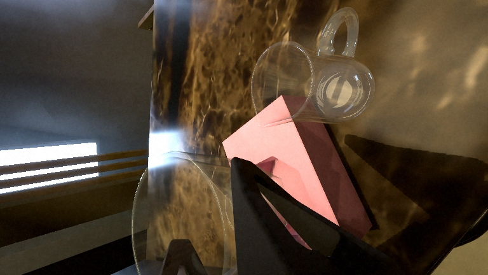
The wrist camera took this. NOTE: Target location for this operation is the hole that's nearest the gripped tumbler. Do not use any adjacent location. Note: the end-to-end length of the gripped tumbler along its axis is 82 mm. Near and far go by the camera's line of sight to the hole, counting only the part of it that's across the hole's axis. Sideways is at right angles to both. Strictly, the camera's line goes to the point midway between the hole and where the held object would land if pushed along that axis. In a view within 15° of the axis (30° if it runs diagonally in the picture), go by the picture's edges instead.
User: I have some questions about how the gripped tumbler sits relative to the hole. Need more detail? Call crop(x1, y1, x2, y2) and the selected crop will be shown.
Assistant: crop(90, 15, 350, 275)
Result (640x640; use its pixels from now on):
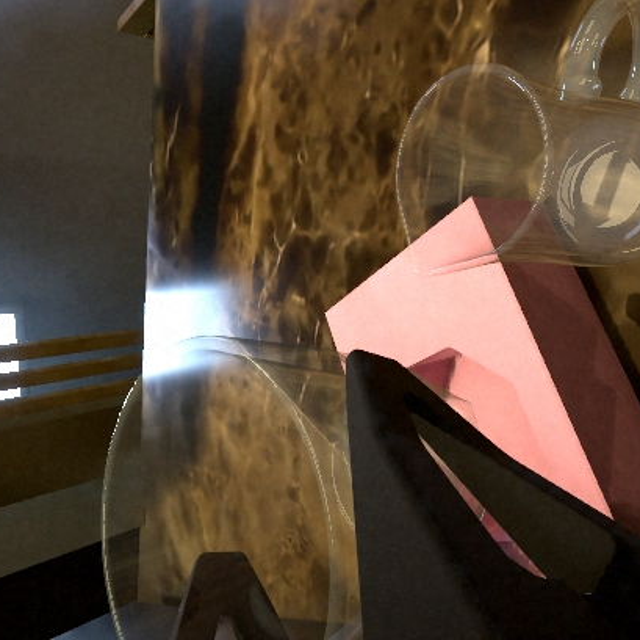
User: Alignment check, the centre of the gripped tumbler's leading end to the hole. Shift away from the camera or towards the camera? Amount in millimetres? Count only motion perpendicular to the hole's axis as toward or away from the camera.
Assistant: Away, 4 mm
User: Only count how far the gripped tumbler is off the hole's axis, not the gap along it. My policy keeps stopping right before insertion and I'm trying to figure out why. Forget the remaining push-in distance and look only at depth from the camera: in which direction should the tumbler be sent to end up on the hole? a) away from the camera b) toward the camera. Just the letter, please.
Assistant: a
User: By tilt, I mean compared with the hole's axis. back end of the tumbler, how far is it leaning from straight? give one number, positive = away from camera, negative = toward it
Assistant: -16°
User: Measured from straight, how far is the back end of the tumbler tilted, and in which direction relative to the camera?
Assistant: 16°, toward the camera
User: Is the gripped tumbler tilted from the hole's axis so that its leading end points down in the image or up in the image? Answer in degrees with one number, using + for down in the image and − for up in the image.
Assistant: 4
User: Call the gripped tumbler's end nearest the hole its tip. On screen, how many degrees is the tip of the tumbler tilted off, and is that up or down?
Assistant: 4°, down
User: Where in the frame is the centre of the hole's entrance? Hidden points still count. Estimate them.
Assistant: (457, 445)
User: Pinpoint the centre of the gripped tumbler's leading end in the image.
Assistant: (411, 464)
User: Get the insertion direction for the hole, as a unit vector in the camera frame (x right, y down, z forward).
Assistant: [0.75, -0.09, 0.65]
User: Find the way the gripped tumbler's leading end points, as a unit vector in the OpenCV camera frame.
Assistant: [0.60, 0.10, 0.79]
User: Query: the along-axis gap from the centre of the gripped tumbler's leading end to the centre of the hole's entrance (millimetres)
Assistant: 27 mm
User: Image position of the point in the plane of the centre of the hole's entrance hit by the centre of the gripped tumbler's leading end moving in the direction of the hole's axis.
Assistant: (463, 441)
